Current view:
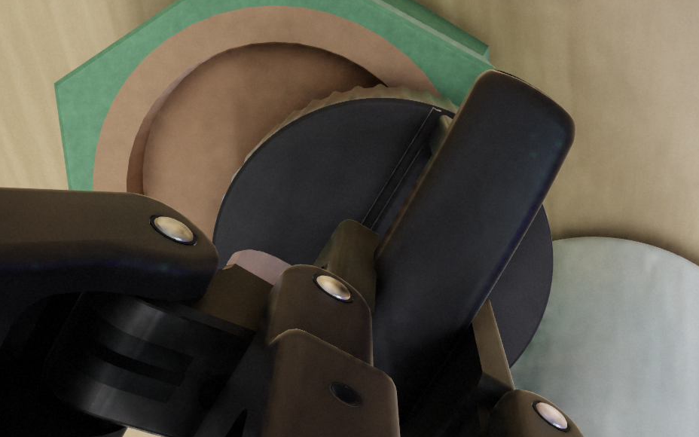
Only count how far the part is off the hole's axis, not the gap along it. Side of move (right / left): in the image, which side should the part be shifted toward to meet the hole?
Left
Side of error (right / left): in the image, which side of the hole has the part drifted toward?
Right
